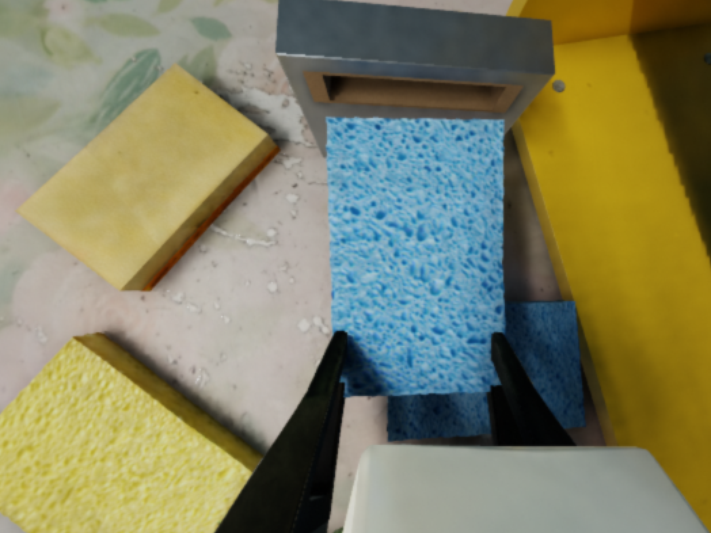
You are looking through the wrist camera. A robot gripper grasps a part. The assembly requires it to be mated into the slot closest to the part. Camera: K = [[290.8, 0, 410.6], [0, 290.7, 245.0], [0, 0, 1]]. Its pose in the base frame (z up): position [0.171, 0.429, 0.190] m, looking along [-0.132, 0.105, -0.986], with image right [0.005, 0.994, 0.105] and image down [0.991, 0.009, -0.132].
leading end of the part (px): [415, 124]
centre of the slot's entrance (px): [415, 94]
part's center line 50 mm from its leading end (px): [416, 234]
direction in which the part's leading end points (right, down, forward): [-0.02, -1.00, -0.02]
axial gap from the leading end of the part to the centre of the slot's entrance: 12 mm
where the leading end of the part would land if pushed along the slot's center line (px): [414, 99]
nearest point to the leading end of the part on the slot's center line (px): [415, 119]
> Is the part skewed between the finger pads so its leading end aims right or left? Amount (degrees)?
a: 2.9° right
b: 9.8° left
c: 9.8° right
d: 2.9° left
d
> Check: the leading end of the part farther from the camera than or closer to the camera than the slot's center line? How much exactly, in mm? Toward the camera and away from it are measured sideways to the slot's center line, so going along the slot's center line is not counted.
farther, 4 mm
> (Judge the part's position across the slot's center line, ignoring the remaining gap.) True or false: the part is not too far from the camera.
False
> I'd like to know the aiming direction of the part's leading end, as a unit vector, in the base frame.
[-0.99, -0.03, 0.15]
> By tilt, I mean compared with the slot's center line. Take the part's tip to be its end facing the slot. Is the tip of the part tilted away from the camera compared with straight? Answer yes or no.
no
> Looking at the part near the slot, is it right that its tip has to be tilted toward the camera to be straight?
No
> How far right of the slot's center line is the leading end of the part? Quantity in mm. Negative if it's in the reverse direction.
0
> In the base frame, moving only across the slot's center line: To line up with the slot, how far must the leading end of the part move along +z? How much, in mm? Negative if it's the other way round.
4
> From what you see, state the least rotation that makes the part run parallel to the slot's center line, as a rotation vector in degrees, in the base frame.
[0, -9, -2]
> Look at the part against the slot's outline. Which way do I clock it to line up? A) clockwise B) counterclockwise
A
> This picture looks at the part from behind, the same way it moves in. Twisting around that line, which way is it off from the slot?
Counterclockwise.
